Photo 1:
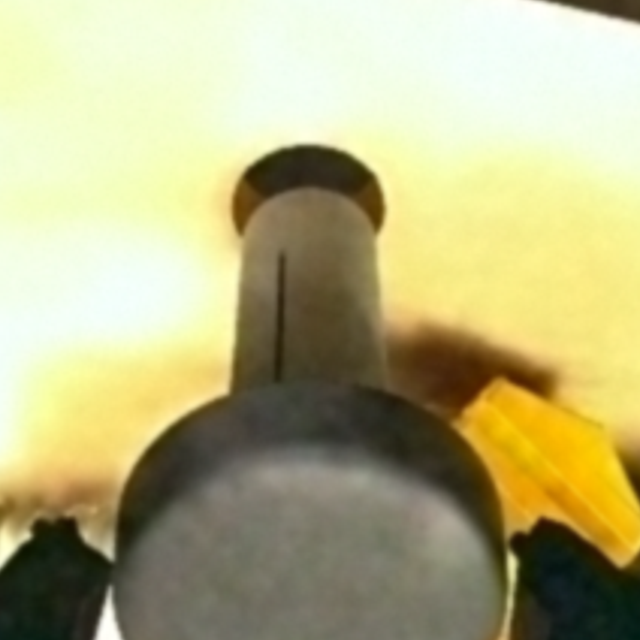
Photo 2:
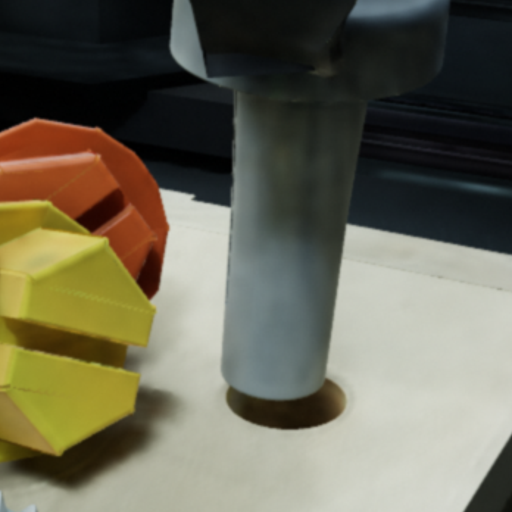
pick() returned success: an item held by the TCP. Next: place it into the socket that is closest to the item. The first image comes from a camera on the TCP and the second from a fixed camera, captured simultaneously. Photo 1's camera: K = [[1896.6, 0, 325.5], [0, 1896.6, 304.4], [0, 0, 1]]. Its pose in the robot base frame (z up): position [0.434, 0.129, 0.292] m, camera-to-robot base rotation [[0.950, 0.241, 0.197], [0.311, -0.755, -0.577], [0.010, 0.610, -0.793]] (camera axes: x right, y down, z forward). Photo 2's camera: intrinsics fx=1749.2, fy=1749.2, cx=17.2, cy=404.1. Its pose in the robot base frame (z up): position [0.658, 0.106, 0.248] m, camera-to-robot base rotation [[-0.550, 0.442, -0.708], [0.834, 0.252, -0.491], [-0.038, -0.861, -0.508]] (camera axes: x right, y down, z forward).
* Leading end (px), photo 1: (309, 243)
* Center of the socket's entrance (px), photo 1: (308, 209)
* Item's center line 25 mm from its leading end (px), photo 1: (309, 388)
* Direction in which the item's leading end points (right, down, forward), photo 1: [-0.01, -0.57, 0.82]
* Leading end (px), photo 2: (272, 374)
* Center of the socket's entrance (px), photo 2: (286, 398)
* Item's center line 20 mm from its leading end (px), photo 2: (286, 241)
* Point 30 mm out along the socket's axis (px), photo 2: (295, 194)
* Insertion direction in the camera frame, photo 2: [0.04, 0.86, 0.51]
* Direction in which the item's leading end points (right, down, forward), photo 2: [-0.01, 0.85, 0.52]
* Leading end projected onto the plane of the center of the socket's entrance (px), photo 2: (271, 397)
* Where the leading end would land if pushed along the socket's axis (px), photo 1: (309, 224)
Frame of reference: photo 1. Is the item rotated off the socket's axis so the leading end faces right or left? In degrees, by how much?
0 deg
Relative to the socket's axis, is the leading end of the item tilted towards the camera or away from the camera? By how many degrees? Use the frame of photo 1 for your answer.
3 deg away
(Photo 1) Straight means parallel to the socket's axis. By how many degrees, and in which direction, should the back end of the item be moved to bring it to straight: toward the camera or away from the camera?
3°, away from the camera
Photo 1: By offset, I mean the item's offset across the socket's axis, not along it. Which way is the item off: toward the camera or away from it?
Away from the camera, 2 mm.
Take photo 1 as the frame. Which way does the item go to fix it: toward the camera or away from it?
Toward the camera, 2 mm.
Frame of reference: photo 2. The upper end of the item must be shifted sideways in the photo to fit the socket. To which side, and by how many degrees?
Left, 3°
